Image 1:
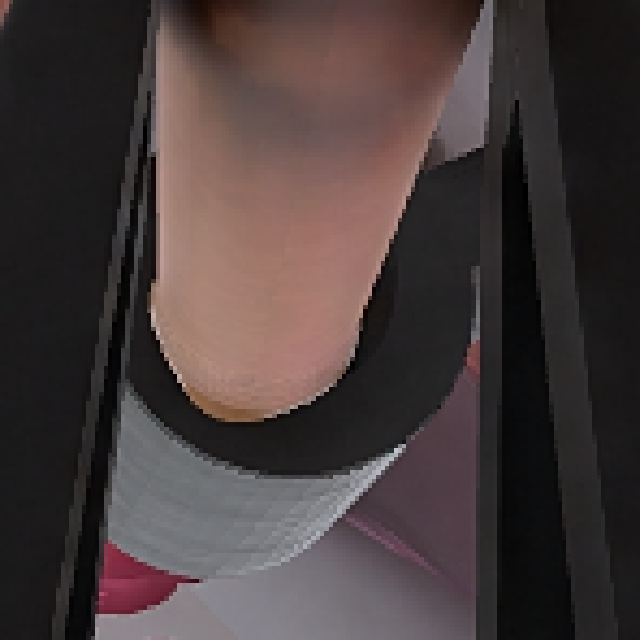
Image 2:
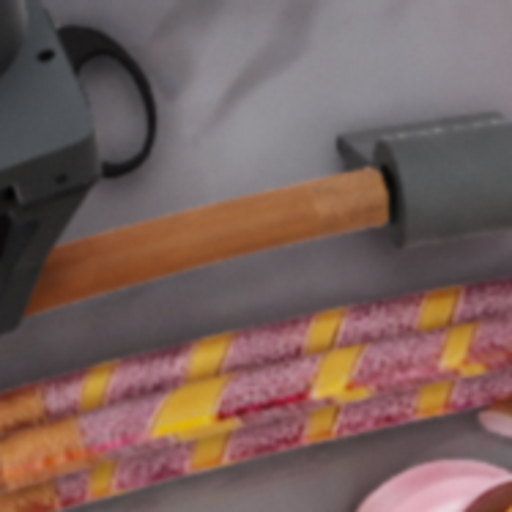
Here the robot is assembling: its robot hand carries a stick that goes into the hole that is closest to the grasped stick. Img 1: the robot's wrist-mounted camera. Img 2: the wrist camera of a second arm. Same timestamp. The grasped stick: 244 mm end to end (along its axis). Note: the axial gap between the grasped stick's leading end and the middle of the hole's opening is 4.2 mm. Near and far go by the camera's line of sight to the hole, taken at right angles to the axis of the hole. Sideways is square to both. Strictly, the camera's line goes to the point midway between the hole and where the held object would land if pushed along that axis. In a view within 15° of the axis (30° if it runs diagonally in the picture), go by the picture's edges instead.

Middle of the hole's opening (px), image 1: (289, 287)
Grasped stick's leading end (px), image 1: (255, 316)
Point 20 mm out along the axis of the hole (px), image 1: (324, 228)
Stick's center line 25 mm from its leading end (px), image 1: (265, 262)
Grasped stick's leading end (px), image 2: (379, 195)
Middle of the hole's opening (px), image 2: (388, 194)
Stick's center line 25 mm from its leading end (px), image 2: (299, 212)
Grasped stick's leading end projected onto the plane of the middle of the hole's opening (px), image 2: (393, 193)
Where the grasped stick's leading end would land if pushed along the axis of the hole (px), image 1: (249, 327)
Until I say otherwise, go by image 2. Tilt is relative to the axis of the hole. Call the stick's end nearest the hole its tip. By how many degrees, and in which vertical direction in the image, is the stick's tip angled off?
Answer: 2° up
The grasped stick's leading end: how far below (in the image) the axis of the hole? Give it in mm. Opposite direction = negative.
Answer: -0.1
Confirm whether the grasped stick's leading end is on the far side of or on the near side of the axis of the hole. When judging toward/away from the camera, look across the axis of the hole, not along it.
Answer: Near side
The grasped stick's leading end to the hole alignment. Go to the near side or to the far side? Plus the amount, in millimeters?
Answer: 5.4 mm to the far side
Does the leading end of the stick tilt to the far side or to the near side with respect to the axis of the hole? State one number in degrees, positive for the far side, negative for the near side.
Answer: 7
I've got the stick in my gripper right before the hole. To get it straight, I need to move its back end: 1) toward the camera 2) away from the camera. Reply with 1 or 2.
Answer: 2
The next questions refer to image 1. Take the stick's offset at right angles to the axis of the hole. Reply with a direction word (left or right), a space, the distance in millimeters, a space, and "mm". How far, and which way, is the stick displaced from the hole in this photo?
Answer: left 1.2 mm
